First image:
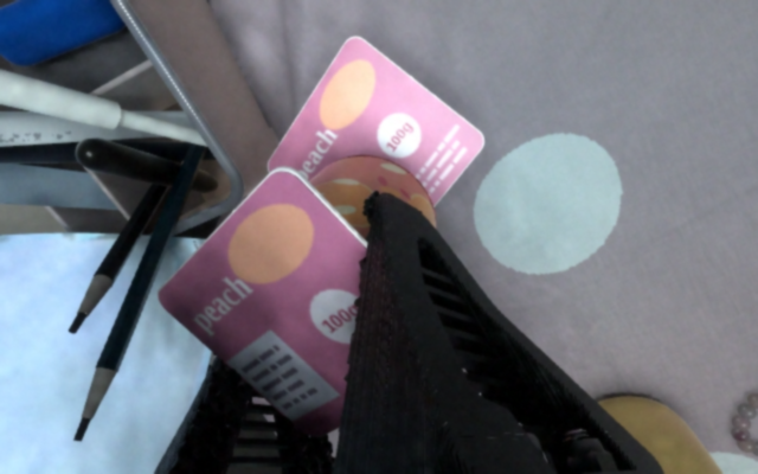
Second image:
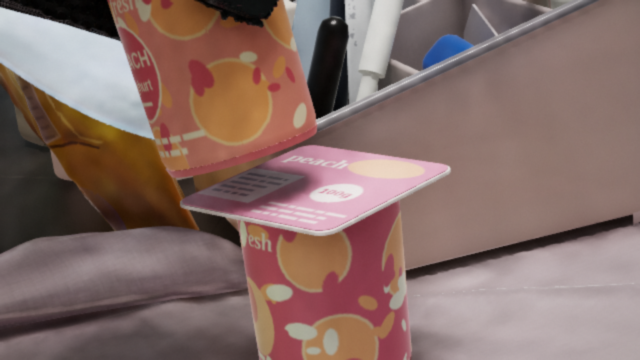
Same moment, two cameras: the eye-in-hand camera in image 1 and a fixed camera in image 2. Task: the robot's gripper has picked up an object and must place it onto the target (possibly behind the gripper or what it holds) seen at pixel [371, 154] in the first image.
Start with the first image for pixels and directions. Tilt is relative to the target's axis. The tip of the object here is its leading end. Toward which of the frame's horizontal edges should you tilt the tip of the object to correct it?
Toward the bottom edge
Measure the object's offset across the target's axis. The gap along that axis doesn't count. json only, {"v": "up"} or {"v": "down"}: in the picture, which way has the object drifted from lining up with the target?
{"v": "down"}
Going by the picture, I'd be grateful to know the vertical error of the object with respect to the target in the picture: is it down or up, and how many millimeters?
Down, 20.6 mm
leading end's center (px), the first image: (371, 216)
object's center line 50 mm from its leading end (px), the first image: (320, 294)
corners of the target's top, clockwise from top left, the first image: (353, 28), (491, 139), (387, 264), (261, 168)
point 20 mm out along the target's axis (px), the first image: (362, 163)
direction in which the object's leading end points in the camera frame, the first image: [0.27, -0.47, 0.84]
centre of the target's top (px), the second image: (315, 183)
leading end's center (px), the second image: (243, 153)
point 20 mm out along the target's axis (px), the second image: (308, 121)
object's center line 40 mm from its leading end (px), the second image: (204, 27)
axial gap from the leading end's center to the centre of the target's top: 12.3 mm
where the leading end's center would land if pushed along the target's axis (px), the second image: (249, 190)
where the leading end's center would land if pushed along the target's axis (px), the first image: (376, 208)
